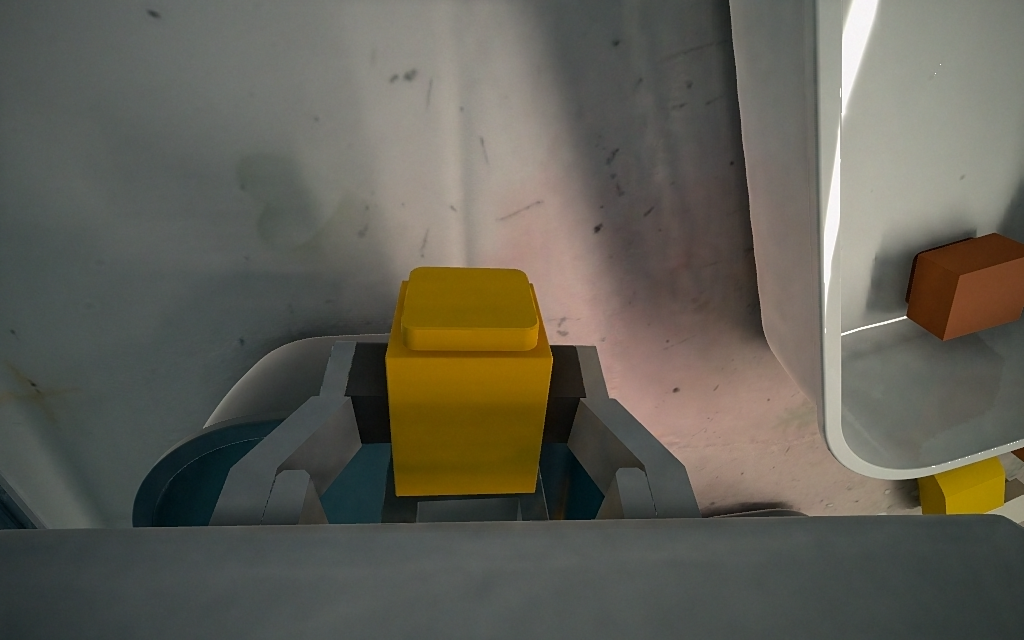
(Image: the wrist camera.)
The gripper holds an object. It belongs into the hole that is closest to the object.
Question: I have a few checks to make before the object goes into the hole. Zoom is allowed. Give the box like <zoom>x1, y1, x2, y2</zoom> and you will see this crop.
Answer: <zoom>220, 140, 720, 640</zoom>
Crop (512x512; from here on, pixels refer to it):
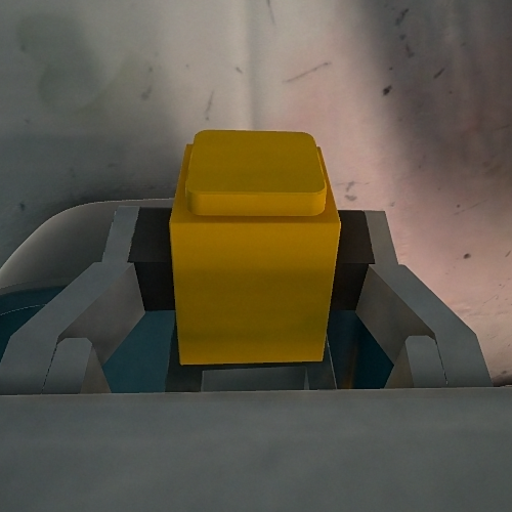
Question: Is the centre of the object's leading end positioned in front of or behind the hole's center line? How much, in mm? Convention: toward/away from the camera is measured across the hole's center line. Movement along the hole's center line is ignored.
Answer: 0.4 mm behind
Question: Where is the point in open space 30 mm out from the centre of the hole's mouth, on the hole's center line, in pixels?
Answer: (258, 343)
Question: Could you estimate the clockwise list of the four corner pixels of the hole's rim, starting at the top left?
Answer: (202, 370), (306, 365), (320, 467), (194, 475)
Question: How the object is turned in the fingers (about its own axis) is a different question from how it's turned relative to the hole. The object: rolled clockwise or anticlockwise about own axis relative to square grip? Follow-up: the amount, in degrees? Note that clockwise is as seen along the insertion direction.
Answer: 1° anticlockwise
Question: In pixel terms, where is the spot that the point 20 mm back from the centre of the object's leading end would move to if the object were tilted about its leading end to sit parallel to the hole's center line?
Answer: (252, 247)
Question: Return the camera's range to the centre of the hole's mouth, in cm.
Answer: 16.3 cm
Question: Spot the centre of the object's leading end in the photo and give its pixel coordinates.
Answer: (251, 311)
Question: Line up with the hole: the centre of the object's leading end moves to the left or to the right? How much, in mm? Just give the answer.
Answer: 1.8 mm right
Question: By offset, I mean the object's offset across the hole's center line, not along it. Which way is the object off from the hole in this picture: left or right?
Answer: left
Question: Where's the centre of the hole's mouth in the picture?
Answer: (256, 414)
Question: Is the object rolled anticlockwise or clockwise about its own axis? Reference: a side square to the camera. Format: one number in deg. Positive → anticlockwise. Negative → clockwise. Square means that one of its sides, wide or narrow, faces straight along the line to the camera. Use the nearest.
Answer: 2
